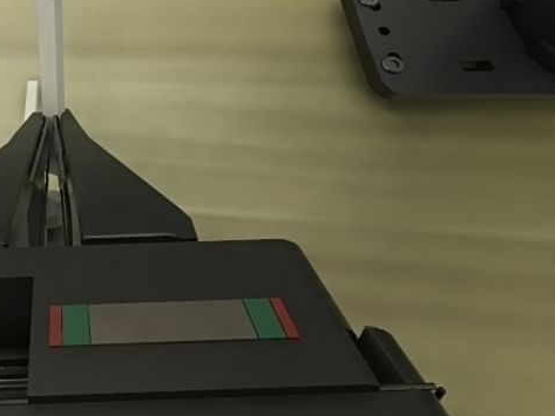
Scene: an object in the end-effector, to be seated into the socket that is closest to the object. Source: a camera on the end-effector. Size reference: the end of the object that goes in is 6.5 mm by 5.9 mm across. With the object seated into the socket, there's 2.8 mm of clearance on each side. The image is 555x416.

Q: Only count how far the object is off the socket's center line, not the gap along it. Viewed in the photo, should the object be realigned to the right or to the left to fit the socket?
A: Left

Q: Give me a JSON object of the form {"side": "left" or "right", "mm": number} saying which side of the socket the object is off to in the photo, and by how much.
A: {"side": "right", "mm": 4.7}

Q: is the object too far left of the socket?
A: no

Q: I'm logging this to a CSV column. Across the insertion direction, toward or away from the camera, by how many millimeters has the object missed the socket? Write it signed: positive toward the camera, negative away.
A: -7.5

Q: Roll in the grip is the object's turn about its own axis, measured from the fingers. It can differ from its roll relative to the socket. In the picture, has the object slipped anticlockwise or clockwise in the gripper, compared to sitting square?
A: clockwise

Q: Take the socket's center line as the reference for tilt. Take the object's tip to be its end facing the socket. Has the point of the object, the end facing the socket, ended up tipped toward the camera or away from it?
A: Away from it
